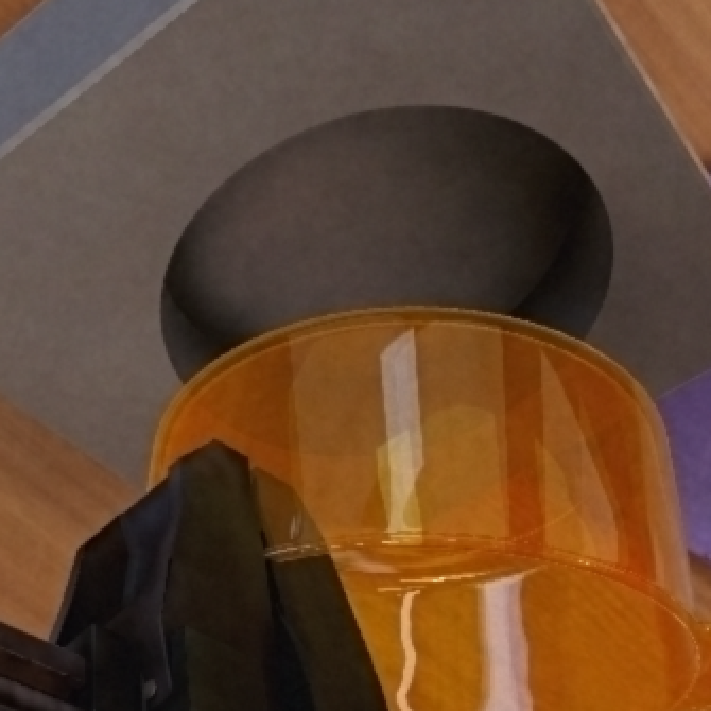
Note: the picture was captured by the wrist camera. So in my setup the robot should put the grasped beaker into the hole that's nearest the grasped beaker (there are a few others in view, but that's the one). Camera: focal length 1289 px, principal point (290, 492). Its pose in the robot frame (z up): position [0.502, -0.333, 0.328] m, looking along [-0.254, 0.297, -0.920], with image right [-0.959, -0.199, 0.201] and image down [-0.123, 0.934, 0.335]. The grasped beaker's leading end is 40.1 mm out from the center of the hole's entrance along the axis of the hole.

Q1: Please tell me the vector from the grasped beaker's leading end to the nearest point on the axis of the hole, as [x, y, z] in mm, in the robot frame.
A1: [-5.1, 1.1, -1.0]
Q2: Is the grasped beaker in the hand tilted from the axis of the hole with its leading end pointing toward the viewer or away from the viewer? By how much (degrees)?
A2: Toward, 6 degrees
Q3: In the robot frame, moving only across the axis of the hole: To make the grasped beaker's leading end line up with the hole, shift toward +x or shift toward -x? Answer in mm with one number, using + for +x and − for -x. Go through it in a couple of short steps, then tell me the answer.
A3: Move to the right ≈ 3.7 mm, along [-0.87, -0.46, 0.20]
Move away from the viewer ≈ 3.8 mm, along [-0.50, 0.74, -0.45]
x: 3.7 × -0.87 + 3.8 × -0.5 = -5.1 mm
=> -5.1
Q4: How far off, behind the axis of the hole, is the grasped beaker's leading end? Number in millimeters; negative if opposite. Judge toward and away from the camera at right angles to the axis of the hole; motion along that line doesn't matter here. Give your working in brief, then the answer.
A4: Leading end at (406, 460), hole at (388, 304)
Gap along the axis ≈ 40.1 mm
Pushed straight in, it lands at (364, 294)
Its miss has a component of 15.5 px toward the viewer
Scale that way ≈ 4.07 px/mm
Offset = 15.5 / 4.07 = 3.8 mm
=> -3.8
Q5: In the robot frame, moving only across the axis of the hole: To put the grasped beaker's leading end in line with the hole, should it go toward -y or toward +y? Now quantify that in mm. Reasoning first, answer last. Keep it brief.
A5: Move to the right ≈ 3.7 mm, along [-0.87, -0.46, 0.20]
Move away from the viewer ≈ 3.8 mm, along [-0.50, 0.74, -0.45]
y: 3.7 × -0.46 + 3.8 × 0.74 = 1.1 mm
=> +y, 1.1 mm
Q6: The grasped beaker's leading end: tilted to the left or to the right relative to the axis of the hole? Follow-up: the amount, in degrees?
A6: Right, 11 degrees
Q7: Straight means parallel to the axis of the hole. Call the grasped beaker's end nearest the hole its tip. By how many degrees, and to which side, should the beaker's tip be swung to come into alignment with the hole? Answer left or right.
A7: 11 degrees, left
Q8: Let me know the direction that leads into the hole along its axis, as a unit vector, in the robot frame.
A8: [0.06, -0.49, -0.87]
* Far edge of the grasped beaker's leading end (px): (442, 574)
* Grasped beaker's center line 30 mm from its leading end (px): (408, 629)
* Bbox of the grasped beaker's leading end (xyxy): [159, 299, 659, 575]
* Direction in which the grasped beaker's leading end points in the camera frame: [0.04, -0.85, 0.52]
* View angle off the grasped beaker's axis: 57 degrees
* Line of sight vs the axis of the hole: 43 degrees
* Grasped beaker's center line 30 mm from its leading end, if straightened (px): (444, 613)
